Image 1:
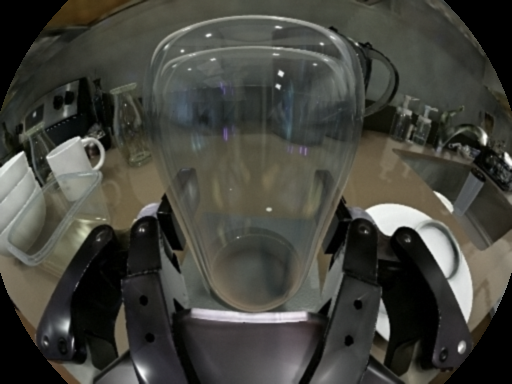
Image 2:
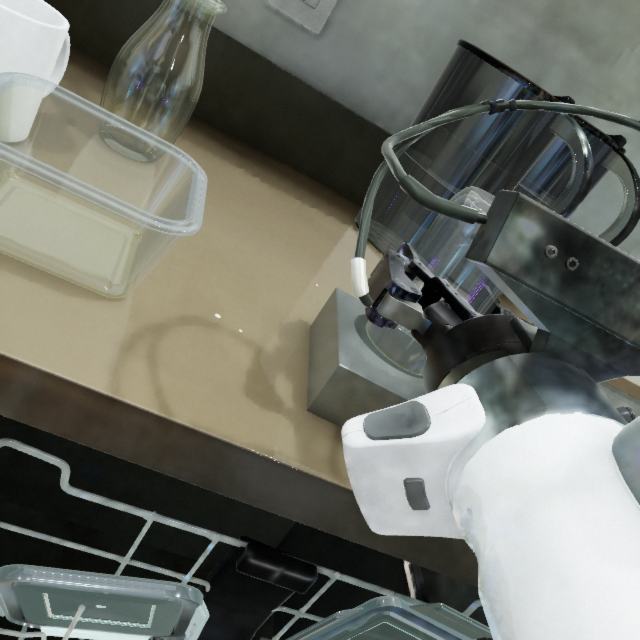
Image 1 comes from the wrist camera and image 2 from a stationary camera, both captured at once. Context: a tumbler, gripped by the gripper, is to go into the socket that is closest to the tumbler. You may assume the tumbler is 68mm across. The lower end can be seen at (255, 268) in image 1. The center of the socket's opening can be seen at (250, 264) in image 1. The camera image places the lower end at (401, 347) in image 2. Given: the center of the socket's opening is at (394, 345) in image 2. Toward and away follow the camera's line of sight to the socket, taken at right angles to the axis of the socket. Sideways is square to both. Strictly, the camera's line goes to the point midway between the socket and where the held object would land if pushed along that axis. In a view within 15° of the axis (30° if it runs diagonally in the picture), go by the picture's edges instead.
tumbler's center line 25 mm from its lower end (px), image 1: (255, 249)
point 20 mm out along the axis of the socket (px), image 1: (250, 249)
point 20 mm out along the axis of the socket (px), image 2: (409, 325)
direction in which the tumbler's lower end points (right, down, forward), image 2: [-0.50, 0.76, 0.41]
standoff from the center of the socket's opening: 2.3 mm
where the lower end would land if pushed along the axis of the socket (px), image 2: (399, 350)
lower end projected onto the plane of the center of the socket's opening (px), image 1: (255, 270)

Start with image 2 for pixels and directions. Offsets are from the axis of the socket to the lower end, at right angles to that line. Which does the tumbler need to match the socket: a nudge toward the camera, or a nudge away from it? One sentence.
It needs a nudge away from the camera.

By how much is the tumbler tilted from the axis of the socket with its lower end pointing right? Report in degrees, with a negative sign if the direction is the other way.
0.5

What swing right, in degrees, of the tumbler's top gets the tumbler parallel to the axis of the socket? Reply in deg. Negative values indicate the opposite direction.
0.5

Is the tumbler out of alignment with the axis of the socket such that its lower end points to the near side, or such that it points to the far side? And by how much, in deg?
far side, 0.7°

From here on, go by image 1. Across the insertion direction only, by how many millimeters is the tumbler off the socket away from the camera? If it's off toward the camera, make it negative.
-4.6 mm

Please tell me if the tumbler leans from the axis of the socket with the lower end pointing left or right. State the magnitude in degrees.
right, 0.7°
